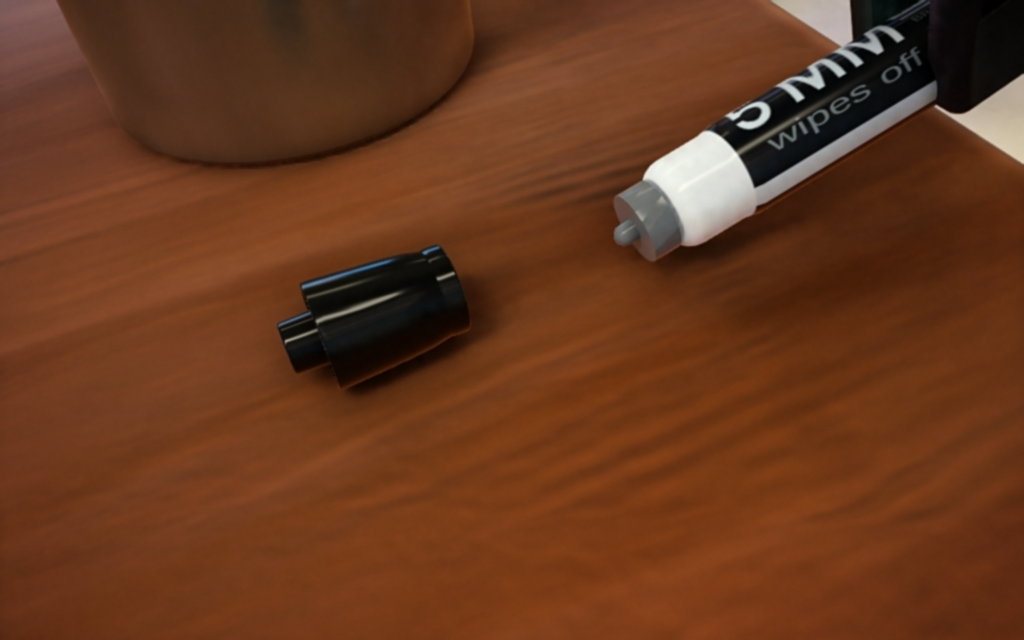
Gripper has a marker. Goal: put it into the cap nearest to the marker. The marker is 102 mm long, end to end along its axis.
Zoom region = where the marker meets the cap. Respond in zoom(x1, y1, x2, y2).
zoom(300, 20, 860, 580)
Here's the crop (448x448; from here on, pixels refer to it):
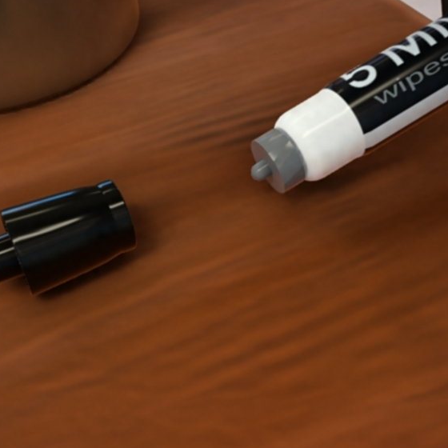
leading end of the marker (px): [252, 176]
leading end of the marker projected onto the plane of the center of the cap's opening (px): [128, 223]
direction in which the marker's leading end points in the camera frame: [-0.85, 0.51, -0.08]
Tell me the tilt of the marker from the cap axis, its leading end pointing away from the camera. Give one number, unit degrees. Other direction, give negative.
9.0
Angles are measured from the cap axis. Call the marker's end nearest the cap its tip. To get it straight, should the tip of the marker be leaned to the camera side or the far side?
Lean it 9.0° to the camera side.
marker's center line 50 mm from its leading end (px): [442, 62]
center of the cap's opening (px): [122, 213]
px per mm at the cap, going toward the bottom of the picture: 4.8
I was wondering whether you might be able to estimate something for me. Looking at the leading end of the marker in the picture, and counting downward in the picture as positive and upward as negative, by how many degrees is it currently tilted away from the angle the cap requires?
+10.2°
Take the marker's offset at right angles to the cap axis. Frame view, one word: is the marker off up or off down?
down
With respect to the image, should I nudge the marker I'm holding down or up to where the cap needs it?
up
